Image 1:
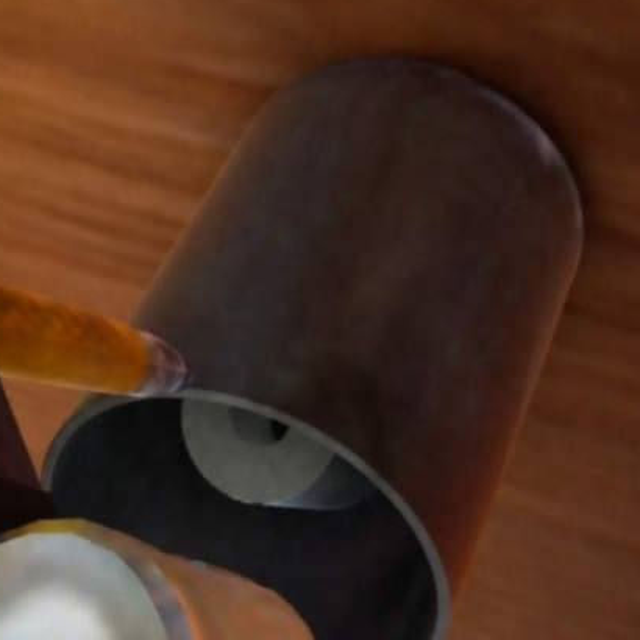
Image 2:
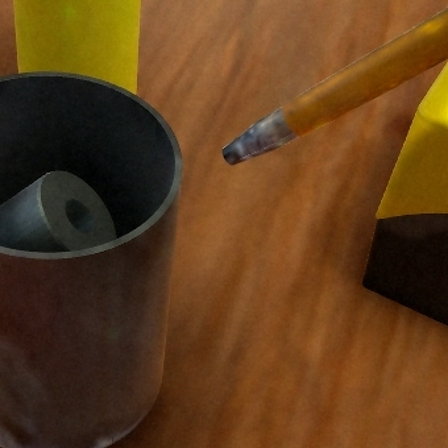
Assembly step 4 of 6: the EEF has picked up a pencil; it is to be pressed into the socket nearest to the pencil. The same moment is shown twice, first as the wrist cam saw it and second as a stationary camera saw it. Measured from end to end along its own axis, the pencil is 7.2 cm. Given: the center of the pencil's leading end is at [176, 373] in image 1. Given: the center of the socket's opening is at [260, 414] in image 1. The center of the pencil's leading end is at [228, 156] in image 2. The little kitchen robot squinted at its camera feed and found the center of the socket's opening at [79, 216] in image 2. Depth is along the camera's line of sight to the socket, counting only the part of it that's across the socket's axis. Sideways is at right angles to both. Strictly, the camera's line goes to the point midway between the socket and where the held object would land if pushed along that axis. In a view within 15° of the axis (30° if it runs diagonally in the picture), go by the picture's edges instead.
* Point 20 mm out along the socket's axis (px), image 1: [174, 398]
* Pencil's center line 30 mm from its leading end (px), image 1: [19, 335]
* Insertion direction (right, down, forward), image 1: [0.53, 0.18, 0.83]
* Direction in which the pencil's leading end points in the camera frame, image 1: [0.47, 0.18, 0.87]
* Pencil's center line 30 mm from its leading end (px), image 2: [388, 66]
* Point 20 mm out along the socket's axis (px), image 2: [164, 161]
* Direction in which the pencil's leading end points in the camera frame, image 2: [-0.80, 0.38, 0.47]
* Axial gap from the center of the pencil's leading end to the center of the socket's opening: 32.3 mm
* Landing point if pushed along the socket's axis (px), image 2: [84, 247]
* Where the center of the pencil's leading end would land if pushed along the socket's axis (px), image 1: [316, 403]
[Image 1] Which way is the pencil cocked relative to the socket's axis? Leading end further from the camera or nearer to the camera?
Further
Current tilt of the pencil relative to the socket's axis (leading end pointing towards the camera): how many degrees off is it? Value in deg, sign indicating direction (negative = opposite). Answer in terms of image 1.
-4.1
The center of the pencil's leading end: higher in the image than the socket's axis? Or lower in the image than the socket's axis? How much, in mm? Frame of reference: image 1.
Higher, 2.3 mm
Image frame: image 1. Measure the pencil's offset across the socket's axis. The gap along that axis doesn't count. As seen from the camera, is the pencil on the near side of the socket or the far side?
near
